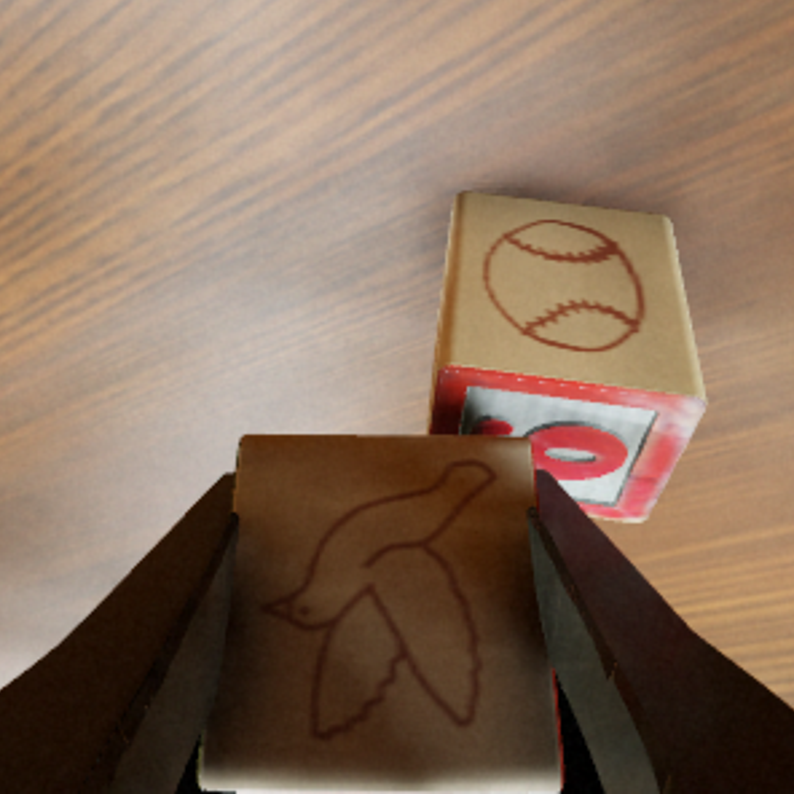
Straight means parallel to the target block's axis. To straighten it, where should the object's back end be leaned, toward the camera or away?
It should be leaned toward the camera.

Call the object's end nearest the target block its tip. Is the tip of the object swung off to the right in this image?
No.

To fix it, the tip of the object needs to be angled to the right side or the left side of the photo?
It needs to be angled to the right side.

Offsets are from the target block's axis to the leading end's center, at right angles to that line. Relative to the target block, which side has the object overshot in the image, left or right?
Left

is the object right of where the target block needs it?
no

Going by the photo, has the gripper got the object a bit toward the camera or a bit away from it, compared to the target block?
A bit toward the camera, 1.0 mm.
